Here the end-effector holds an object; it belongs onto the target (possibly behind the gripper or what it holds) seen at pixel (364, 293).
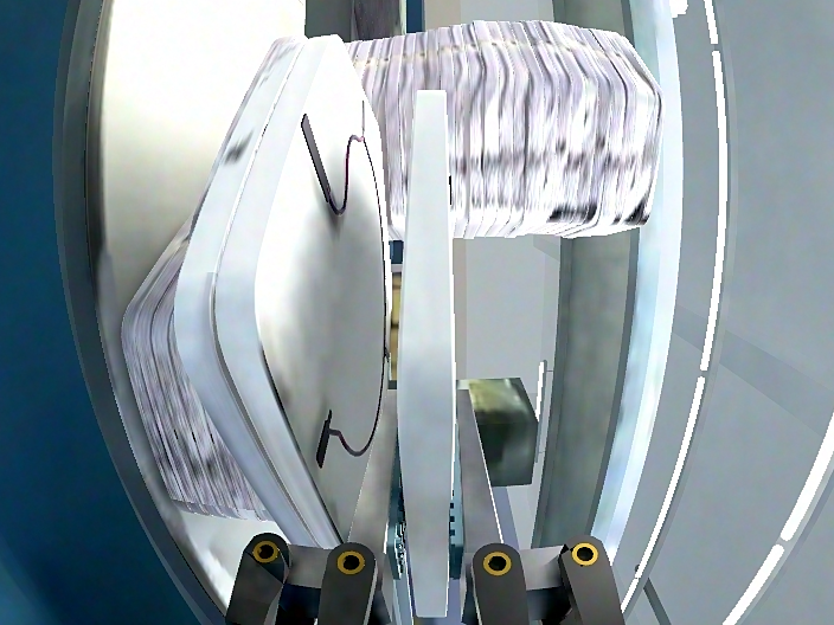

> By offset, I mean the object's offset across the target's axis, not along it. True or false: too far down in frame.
True

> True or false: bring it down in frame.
False
